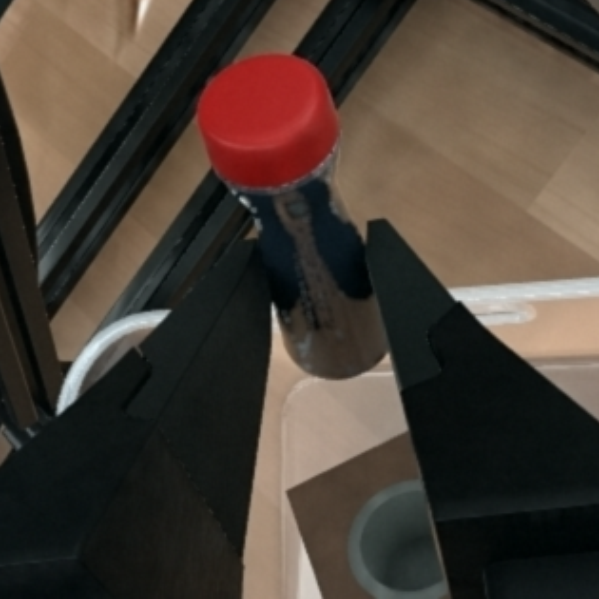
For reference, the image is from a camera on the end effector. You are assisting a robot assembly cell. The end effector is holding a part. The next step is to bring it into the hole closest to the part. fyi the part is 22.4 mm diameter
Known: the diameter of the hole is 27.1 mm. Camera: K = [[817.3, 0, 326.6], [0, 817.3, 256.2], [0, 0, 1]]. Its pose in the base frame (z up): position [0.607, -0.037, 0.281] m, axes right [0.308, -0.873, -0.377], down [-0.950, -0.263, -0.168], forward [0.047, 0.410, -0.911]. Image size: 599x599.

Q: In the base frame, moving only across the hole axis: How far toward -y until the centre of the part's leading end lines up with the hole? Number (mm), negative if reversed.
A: -3.4
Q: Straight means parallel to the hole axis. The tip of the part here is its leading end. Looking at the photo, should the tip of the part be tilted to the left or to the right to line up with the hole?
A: To the right.
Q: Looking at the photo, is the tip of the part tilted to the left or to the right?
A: To the left.
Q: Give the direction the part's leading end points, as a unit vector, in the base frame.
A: [-0.44, 0.03, -0.90]
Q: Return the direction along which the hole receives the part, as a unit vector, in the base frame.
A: [-0.56, -0.21, -0.80]
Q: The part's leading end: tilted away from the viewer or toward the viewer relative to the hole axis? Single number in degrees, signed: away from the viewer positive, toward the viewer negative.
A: 16
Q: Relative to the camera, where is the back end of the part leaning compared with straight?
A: Toward the camera
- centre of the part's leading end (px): (340, 329)
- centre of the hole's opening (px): (411, 538)
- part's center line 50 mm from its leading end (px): (281, 160)
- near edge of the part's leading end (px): (362, 376)
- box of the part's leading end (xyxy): [283, 280, 397, 381]
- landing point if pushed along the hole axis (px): (430, 529)
